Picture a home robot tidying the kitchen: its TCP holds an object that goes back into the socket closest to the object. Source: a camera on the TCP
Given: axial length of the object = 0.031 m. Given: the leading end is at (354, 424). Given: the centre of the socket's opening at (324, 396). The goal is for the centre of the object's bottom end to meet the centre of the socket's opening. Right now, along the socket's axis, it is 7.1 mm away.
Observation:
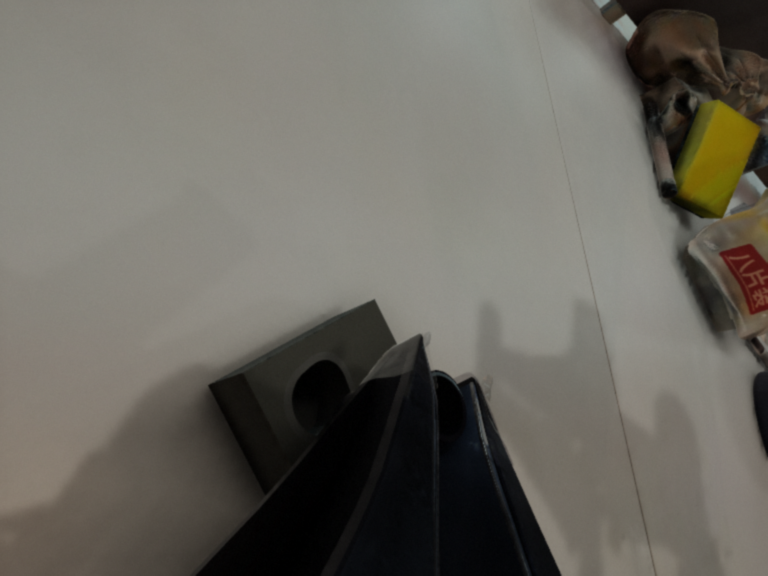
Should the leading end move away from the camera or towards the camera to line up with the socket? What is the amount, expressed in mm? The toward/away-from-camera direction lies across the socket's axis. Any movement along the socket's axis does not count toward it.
Towards, 3.8 mm

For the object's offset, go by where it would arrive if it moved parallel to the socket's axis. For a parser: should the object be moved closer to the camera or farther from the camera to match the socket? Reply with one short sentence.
It should be moved closer to the camera.

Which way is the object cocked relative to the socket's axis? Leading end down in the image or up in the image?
Down

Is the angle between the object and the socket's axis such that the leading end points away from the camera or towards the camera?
Towards

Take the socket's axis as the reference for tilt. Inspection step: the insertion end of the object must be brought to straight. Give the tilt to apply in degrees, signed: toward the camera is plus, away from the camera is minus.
-4°

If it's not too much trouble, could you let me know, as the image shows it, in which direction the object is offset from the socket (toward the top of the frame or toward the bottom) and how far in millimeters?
Toward the bottom of the frame, 8.0 mm

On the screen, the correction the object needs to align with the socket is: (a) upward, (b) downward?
(a) upward
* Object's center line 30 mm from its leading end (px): (441, 401)
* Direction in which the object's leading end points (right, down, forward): [-0.66, 0.37, 0.66]
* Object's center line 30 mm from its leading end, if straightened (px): (438, 417)
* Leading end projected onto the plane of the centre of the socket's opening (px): (339, 426)
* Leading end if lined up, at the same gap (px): (338, 394)
